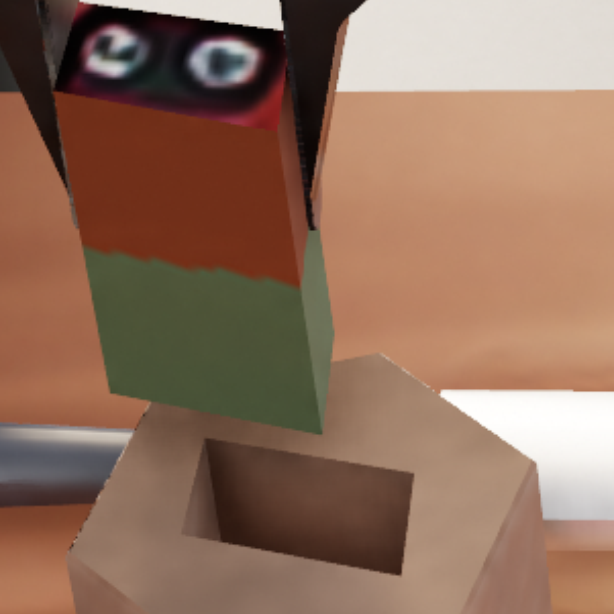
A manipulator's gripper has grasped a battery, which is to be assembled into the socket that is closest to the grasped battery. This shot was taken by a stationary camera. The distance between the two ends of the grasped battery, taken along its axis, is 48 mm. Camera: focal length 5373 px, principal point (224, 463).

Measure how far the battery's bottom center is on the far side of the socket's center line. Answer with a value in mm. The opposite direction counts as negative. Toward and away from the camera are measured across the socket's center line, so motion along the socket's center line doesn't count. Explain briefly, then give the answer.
Bottom at (225, 366), socket at (301, 505)
Gap along the axis ≈ 9.8 mm
Pushed straight in, it lands at (235, 428)
Its miss has a component of 86.5 px to the far side
Scale that way ≈ 5.77 px/mm
Offset = 86.5 / 5.77 = 15.0 mm
Final answer: 15.0
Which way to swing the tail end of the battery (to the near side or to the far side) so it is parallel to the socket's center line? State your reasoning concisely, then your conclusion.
Bottom at (225, 366)
30 mm back along its center line: (194, 178)
If it were straight, that would be at (195, 167)
The difference has a component of 10.6 px to the near side
At about 5.61 px/mm, that's 10.6 / 5.61 = 1.9 mm
Its tail end leans asin(1.9 / 30) = 4° that way, so its bottom points to the far side
Final answer: Far side
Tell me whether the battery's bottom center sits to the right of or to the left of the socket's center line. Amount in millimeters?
Left, 6.3 mm
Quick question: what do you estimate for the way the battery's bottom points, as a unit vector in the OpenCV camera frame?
[0.12, 0.69, 0.72]
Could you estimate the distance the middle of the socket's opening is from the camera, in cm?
62.1 cm
